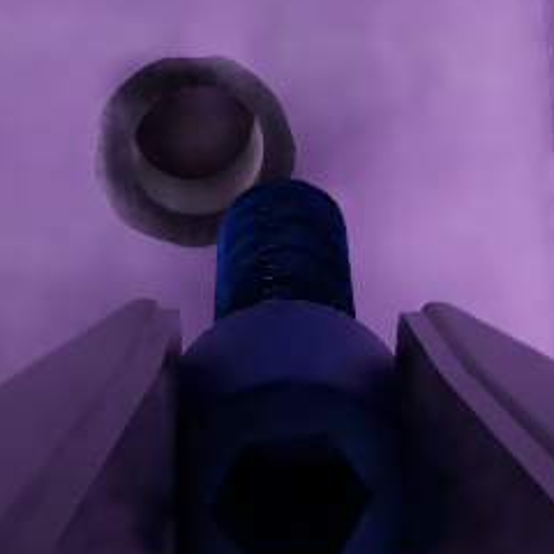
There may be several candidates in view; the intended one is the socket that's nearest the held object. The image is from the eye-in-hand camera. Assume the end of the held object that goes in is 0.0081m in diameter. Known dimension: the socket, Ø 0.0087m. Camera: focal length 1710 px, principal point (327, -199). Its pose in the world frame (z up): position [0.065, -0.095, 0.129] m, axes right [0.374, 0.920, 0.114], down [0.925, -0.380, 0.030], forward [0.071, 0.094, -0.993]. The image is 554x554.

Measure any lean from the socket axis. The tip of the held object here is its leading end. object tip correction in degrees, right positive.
-4.3

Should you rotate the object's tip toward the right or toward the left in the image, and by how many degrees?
Toward the left, 4.3°

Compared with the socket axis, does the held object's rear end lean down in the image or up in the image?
down

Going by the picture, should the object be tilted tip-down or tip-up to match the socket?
tip-down

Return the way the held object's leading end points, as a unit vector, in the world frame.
[-0.12, 0.13, -0.98]

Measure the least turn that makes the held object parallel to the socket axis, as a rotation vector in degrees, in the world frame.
[-8, -7, 0]

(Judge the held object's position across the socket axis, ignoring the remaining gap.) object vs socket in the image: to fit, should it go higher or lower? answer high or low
high

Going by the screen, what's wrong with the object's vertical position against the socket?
It's low

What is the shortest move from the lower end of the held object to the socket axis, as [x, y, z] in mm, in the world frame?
[-5.3, -3.2, 0.0]

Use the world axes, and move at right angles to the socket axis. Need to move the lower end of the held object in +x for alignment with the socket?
no

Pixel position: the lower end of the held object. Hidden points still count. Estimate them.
(282, 235)

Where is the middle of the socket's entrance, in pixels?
(198, 151)

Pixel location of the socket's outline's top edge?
(198, 85)

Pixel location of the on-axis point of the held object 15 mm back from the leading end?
(285, 357)

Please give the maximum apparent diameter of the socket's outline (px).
133

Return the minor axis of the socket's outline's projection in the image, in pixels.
129

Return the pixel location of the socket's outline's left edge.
(131, 153)

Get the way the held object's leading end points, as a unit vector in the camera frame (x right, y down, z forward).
[-0.04, -0.19, 0.98]

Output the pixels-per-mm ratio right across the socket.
14.9

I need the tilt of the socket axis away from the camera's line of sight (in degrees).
13.4

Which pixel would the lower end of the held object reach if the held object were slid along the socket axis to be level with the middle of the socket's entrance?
(272, 203)

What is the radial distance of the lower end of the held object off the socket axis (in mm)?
6
